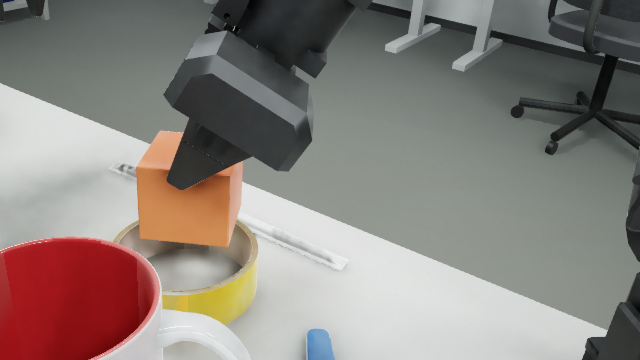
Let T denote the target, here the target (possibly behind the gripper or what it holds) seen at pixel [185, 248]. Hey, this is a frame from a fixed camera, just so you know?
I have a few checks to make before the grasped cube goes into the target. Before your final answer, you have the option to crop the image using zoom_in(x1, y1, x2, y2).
zoom_in(10, 100, 250, 340)
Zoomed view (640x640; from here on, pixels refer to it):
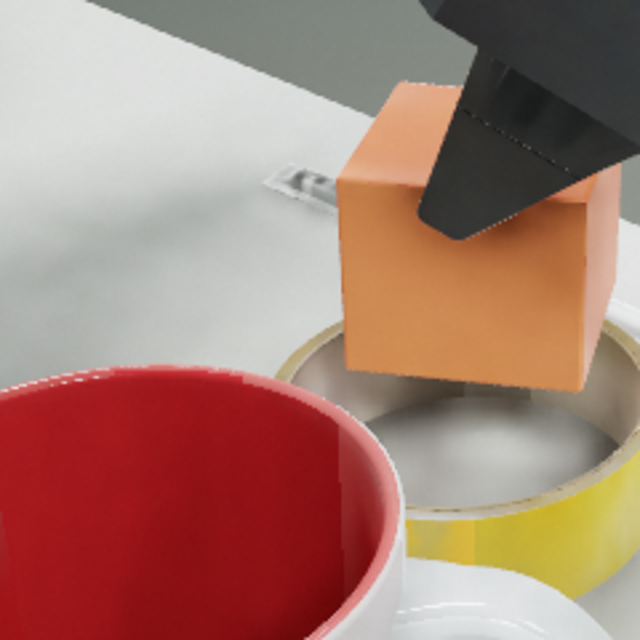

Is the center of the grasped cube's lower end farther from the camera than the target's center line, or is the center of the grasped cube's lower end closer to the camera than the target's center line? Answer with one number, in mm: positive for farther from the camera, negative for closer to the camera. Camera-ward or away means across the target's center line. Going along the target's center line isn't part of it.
15

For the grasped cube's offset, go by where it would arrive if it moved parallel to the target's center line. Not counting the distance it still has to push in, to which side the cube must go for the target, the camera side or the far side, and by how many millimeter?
To the camera side, 15 mm.

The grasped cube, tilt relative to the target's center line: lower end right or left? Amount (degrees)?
0°

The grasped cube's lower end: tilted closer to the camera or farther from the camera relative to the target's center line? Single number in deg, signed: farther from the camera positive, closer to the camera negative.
-1

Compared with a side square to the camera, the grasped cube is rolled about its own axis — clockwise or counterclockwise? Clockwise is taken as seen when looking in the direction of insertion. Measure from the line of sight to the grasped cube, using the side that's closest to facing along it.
clockwise

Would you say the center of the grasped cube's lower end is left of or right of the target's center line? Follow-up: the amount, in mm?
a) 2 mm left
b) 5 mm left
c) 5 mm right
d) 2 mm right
c

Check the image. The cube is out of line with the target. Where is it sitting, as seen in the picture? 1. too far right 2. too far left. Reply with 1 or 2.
1
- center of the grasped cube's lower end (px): (488, 323)
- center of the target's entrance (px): (466, 395)
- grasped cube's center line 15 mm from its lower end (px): (487, 267)
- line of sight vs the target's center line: 55°
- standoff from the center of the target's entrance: 10 mm
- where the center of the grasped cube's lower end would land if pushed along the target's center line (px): (488, 358)
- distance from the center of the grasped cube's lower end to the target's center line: 15 mm
